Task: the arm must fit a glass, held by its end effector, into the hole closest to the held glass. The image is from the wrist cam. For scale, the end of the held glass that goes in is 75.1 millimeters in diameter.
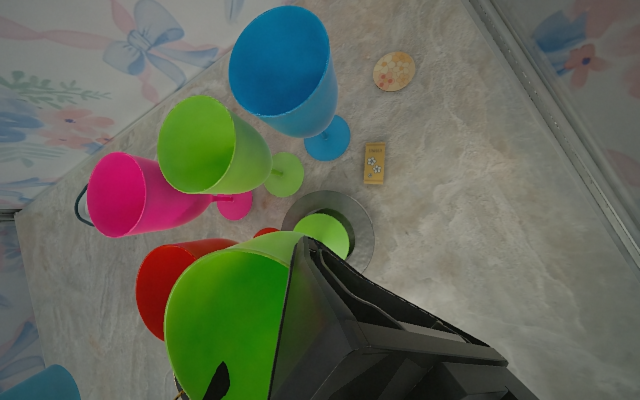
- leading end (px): (319,242)
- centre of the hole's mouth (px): (324,238)
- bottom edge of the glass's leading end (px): (319,271)
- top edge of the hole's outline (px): (324,208)
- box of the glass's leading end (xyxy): [291, 213, 349, 271]
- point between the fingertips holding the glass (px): (272,301)
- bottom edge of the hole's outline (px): (324,269)
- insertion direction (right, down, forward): [0.26, 0.03, 0.96]
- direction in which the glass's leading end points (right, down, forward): [0.19, -0.05, 0.98]
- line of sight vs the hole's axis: 17°
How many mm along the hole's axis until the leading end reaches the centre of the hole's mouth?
Can't tell exactly from this far: probably 0 to 27 mm. A closer look would settle it.
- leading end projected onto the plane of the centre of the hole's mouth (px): (322,240)
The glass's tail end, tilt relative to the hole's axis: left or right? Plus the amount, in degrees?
right, 4°
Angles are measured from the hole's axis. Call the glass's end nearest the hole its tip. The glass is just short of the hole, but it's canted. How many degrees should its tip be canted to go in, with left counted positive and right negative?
-4°
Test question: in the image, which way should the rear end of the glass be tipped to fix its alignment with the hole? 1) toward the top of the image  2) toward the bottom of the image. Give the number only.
1
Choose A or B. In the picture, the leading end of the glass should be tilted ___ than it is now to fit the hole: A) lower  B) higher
A
